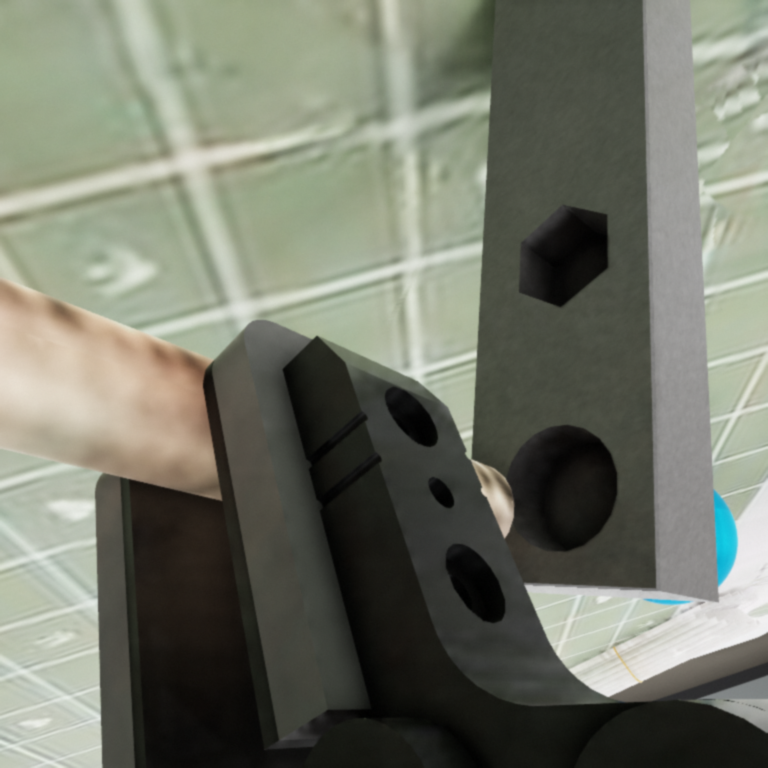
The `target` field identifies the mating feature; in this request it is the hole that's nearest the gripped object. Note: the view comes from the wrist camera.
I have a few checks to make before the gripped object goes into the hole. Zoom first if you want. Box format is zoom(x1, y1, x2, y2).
zoom(410, 390, 750, 730)
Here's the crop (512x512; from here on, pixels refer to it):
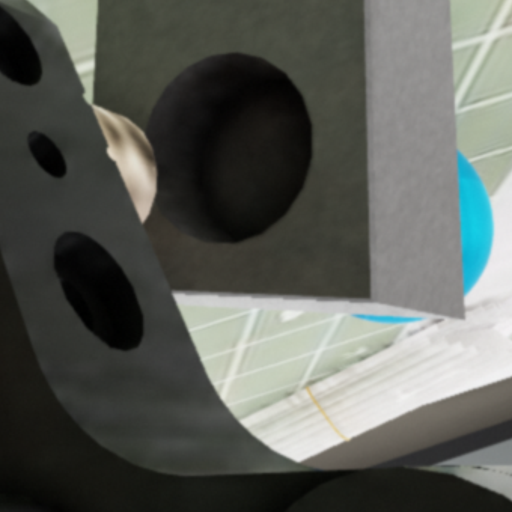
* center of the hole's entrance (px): (222, 146)
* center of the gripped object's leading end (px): (101, 183)
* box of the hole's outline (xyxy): [143, 52, 311, 243]
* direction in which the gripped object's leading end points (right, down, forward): [0.68, 0.30, 0.67]
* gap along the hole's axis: 6.1 mm
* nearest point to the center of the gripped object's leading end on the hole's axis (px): (187, 134)
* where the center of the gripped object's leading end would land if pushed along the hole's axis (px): (137, 193)

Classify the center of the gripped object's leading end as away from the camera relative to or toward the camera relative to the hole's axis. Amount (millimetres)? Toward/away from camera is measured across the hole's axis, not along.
away, 8.1 mm
